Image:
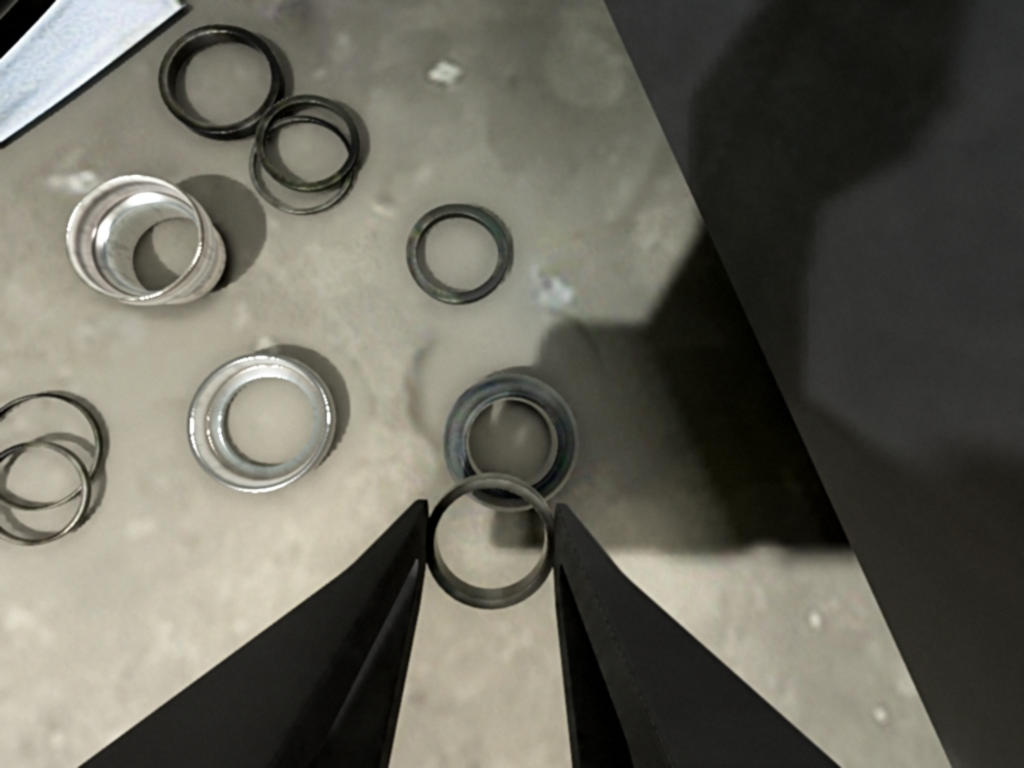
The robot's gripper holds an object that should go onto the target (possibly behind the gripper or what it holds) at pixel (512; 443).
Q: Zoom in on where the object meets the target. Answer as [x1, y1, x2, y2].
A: [290, 300, 710, 720]
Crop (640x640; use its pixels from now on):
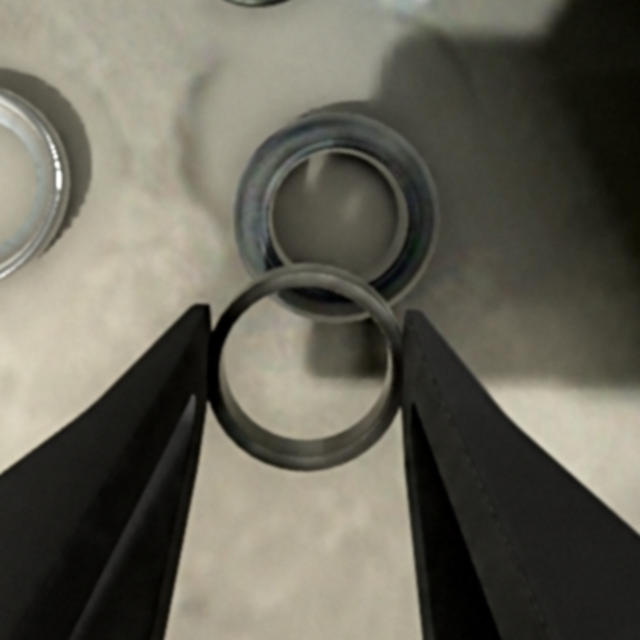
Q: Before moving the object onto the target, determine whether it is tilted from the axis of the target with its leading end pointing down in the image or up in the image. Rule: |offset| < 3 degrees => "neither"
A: up
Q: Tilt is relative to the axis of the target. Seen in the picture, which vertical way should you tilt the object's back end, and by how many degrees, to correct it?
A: Up, 7°
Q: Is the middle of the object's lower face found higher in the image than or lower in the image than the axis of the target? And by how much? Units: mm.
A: 24.0 mm lower
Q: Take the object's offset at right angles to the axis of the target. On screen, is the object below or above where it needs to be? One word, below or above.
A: below
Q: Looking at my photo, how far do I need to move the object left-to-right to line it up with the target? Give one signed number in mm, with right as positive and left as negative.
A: +6.8 mm
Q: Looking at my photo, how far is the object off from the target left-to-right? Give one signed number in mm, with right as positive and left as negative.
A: -6.8 mm
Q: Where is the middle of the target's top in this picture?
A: x=338, y=218
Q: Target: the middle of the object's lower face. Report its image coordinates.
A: x=307, y=358
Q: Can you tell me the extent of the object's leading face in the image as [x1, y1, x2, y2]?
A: [210, 263, 403, 452]
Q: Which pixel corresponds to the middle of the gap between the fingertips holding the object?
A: x=307, y=333
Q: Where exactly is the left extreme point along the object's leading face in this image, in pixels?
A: x=209, y=358
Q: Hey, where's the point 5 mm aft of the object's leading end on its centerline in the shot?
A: x=306, y=370
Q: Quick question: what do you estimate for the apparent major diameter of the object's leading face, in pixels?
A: 194
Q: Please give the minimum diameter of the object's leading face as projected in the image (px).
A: 189
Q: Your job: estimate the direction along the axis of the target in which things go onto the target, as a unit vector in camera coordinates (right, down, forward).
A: [-0.05, 0.08, 0.99]
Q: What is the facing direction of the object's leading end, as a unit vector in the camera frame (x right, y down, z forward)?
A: [-0.02, -0.03, 1.00]
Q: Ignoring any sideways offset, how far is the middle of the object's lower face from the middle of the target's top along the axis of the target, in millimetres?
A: Can't tell exactly from nearly end-on: roughly 12 to 26 mm. A look from the side would help.
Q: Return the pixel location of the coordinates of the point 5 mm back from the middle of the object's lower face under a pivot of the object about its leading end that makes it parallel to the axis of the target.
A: x=307, y=366
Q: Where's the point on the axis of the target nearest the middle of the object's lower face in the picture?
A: x=344, y=224
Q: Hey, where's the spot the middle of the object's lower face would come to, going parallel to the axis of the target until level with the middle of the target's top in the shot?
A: x=306, y=334
